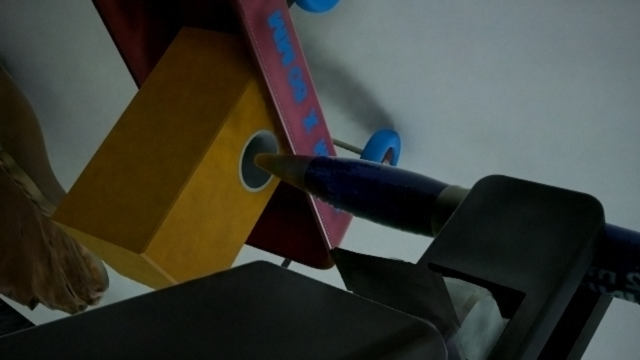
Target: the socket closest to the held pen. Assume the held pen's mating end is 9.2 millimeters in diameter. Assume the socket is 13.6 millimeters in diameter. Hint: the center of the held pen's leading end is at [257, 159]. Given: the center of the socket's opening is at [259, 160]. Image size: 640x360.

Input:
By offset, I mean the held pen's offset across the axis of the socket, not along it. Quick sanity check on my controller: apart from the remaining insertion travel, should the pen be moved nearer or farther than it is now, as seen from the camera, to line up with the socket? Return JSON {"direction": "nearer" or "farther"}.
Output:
{"direction": "farther"}
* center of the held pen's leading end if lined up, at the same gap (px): [279, 166]
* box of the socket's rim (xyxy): [241, 133, 276, 188]
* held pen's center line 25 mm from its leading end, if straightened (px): [351, 184]
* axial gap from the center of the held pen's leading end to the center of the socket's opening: 6 mm
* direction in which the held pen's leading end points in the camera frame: [-0.73, -0.21, 0.65]
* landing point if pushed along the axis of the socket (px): [237, 153]
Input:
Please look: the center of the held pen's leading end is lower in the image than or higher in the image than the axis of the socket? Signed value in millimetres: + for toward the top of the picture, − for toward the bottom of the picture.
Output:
0
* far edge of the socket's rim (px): [275, 165]
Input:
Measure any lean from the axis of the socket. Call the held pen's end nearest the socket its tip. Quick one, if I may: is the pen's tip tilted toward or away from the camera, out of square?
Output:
Away
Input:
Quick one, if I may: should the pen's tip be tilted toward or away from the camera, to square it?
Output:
Toward
